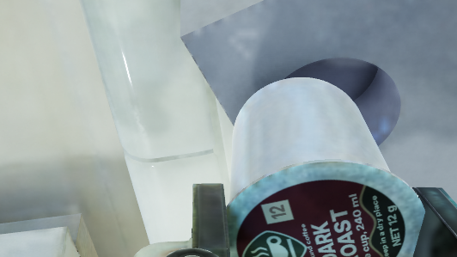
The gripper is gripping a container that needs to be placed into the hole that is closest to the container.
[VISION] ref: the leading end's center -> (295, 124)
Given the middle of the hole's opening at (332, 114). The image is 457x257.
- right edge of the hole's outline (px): (400, 98)
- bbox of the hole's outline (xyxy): [264, 57, 400, 165]
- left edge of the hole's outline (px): (266, 130)
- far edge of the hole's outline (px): (343, 162)
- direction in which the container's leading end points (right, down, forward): [0.00, -0.59, 0.81]
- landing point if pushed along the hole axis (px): (290, 100)
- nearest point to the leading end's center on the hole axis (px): (339, 138)
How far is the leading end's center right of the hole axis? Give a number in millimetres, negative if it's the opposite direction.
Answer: -12
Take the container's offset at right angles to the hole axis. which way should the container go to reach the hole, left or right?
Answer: right
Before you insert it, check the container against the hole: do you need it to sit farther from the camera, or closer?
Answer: Farther
